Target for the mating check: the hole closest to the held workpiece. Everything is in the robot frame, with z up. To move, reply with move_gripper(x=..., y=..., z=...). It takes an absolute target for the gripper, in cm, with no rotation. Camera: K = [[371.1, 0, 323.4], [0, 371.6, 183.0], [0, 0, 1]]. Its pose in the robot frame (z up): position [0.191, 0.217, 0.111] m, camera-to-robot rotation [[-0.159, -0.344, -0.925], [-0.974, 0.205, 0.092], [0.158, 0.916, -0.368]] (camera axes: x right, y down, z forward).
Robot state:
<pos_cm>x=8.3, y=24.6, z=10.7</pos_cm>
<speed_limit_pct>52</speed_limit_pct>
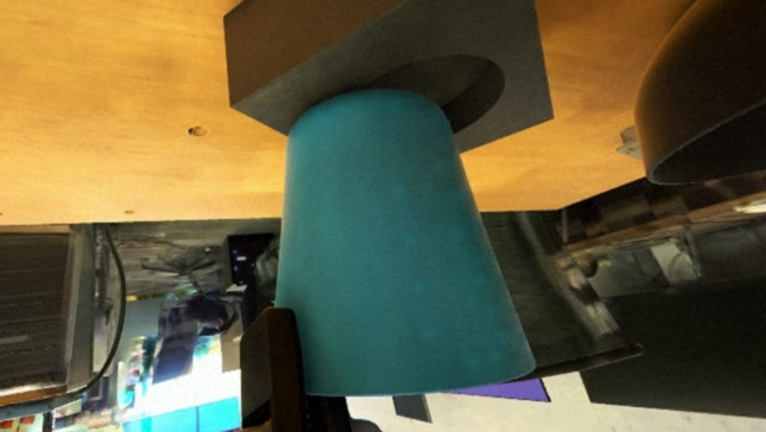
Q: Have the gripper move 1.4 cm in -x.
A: move_gripper(x=6.9, y=24.6, z=10.7)
